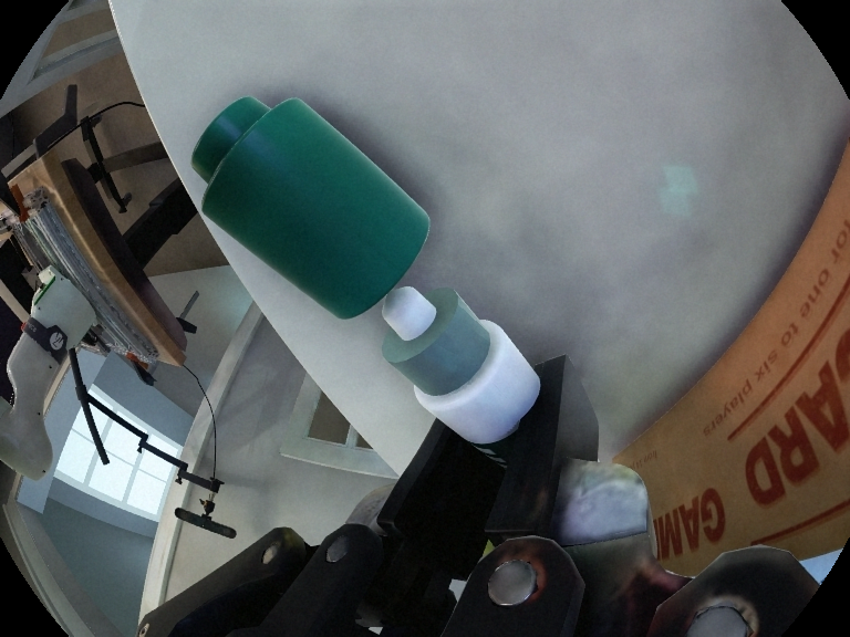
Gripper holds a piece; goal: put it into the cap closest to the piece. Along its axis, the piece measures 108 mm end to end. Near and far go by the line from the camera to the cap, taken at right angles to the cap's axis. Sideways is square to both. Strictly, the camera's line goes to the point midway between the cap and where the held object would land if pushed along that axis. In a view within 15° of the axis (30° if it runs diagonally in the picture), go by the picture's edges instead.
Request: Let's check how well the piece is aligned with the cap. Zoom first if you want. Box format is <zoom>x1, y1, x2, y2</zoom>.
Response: <zoom>260, 100, 600, 440</zoom>
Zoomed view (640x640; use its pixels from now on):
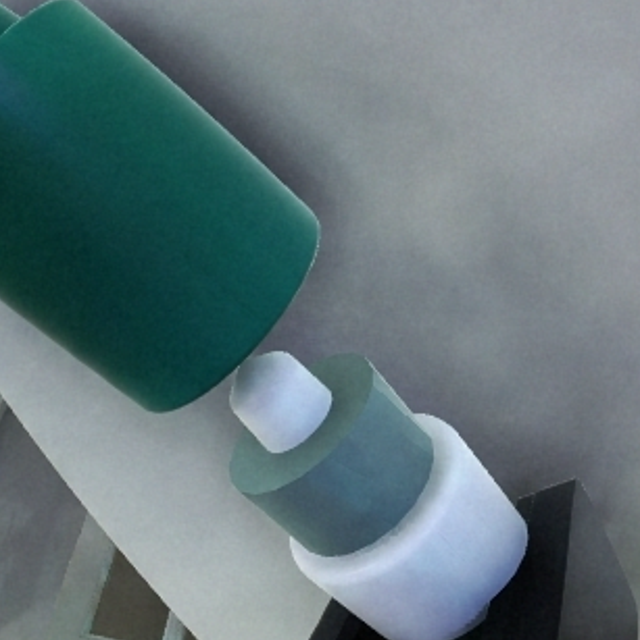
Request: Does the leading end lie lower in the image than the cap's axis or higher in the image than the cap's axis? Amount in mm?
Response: Lower, 2 mm
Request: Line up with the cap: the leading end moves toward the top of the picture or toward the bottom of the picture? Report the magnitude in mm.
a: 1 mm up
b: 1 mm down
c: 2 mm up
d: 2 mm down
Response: c
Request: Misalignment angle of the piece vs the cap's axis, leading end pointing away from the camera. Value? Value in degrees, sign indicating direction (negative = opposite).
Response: 4
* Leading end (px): [240, 361]
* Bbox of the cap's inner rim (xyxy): [150, 222, 315, 407]
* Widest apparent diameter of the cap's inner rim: 235 px
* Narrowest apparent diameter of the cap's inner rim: 78 px
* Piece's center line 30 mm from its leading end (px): [446, 569]
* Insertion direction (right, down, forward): [-0.66, -0.54, -0.51]
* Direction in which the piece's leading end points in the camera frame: [-0.62, -0.65, -0.45]
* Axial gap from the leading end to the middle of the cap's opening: 3 mm
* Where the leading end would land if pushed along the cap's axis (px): [207, 334]
